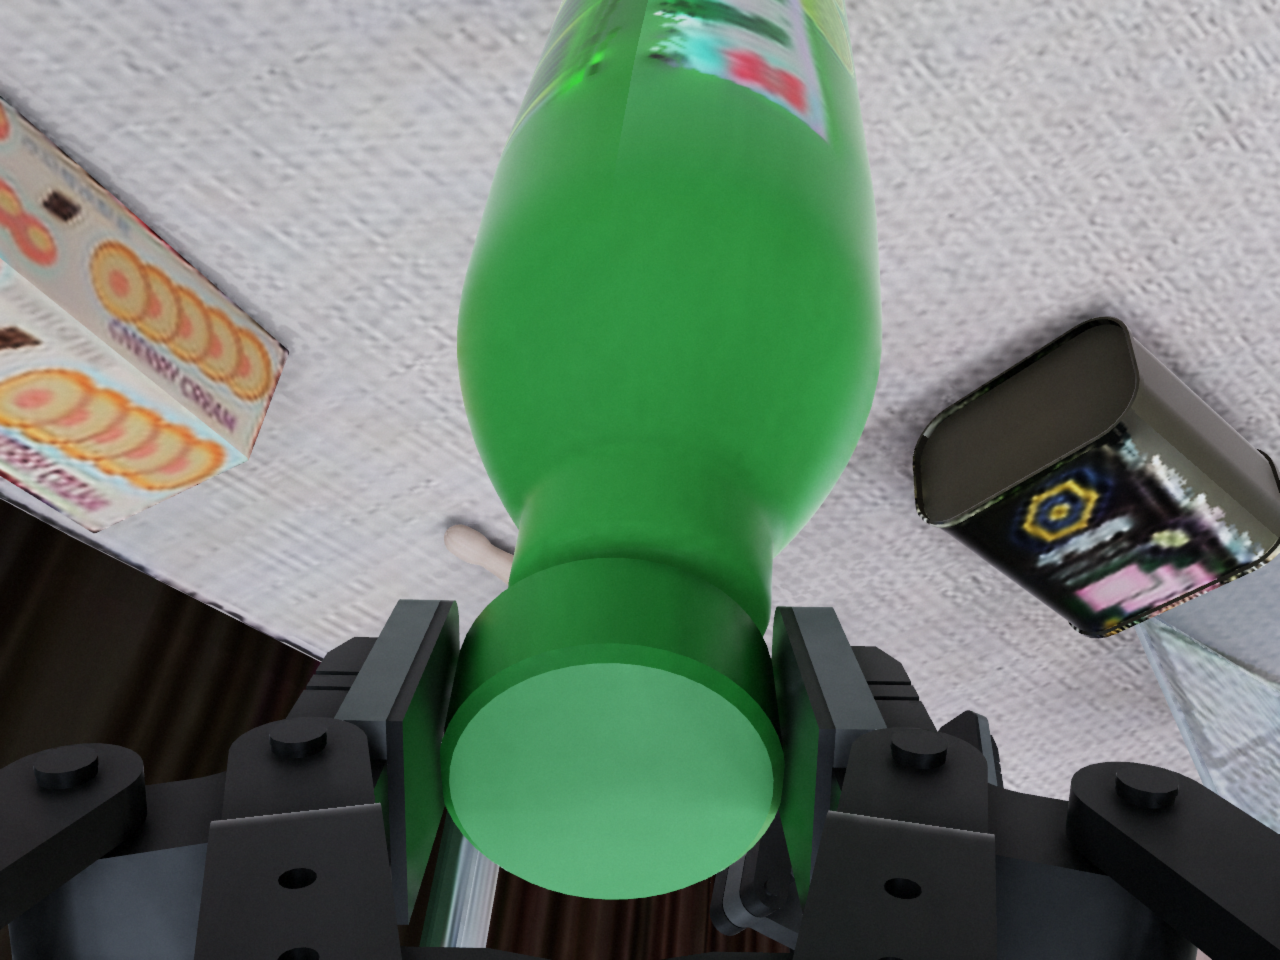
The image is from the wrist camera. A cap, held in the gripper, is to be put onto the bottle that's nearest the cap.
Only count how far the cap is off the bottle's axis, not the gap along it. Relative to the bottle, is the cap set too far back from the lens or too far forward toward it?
Too far back from the lens, 4 mm.

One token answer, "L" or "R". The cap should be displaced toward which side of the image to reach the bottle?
R

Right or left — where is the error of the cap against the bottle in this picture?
Left

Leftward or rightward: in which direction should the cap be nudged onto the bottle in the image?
Rightward

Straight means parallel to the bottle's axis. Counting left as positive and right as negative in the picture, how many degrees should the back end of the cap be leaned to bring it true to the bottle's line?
3°

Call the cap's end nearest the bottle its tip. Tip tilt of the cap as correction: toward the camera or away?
As correction, the tip should be tilted 16° toward the camera.

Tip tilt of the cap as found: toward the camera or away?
As found, the tip is tilted 16° away from the camera.
